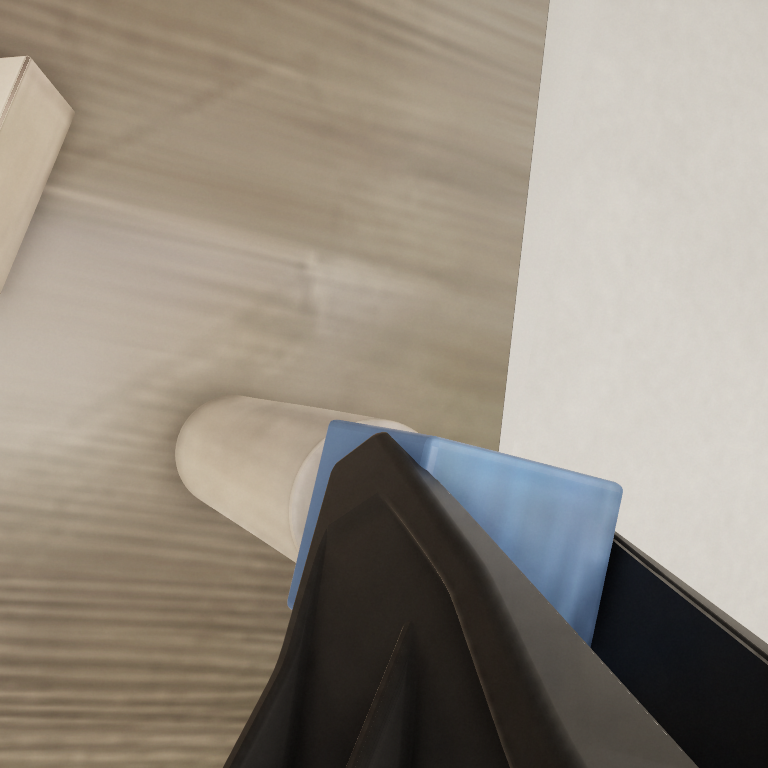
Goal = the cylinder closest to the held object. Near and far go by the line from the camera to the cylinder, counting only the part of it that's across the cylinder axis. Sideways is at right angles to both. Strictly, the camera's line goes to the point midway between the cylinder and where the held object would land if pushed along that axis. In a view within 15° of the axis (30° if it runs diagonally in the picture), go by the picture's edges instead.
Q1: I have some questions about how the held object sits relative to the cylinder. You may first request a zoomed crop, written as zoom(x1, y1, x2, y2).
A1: zoom(90, 330, 500, 740)
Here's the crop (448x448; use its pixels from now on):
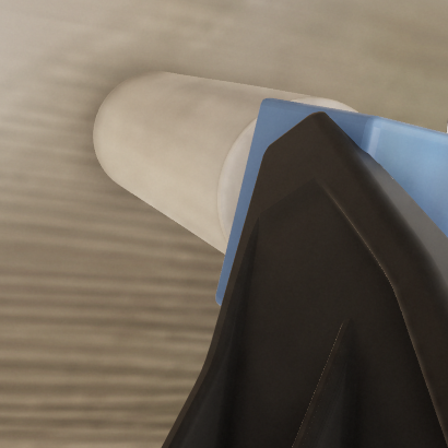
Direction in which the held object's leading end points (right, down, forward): [-0.45, -0.03, 0.89]
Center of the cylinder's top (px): [310, 192]
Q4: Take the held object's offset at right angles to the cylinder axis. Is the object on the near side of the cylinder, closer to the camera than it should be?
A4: Yes
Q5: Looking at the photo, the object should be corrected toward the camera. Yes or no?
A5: No
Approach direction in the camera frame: [-0.43, -0.03, 0.90]
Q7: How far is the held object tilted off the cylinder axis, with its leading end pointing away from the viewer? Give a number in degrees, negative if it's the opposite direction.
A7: -1
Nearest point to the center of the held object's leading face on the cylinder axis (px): [364, 212]
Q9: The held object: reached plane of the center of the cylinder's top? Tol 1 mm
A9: No
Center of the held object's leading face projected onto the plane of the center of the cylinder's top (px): [283, 196]
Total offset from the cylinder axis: 4.5 mm
